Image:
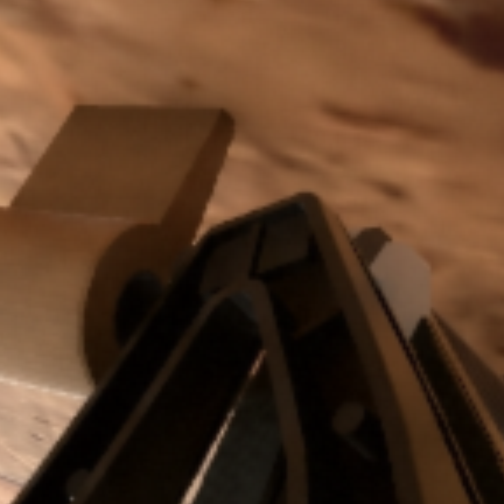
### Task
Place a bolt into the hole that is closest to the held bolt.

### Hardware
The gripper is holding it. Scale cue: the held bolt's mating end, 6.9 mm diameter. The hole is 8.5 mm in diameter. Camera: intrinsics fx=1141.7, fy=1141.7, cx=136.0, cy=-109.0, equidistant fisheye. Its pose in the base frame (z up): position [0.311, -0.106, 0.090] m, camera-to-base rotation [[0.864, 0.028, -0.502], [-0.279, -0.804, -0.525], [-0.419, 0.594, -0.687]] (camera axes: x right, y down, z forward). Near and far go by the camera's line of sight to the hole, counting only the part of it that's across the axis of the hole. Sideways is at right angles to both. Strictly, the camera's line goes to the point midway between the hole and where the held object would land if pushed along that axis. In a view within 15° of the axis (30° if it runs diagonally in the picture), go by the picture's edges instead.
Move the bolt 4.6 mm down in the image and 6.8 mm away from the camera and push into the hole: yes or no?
No. That move goes the wrong way. Swing the bolt's rear end 4.9° away from the camera, pivoting on its leading end. Move the bolt 4.6 mm down in the image and 6.8 mm toward the camera. Then guide it straight in.
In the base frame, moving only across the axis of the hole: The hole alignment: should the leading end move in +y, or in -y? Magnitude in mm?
+y, 3.2 mm
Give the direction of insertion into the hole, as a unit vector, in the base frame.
[-0.99, -0.15, 0.00]
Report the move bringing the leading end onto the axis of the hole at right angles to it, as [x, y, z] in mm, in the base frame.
[-0.5, 3.2, 7.5]
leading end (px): [186, 276]
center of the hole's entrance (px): [141, 315]
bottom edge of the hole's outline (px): [135, 356]
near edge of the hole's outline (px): [116, 312]
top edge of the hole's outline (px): [146, 273]
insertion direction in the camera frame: [-0.81, 0.10, 0.58]
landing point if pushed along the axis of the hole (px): [183, 275]
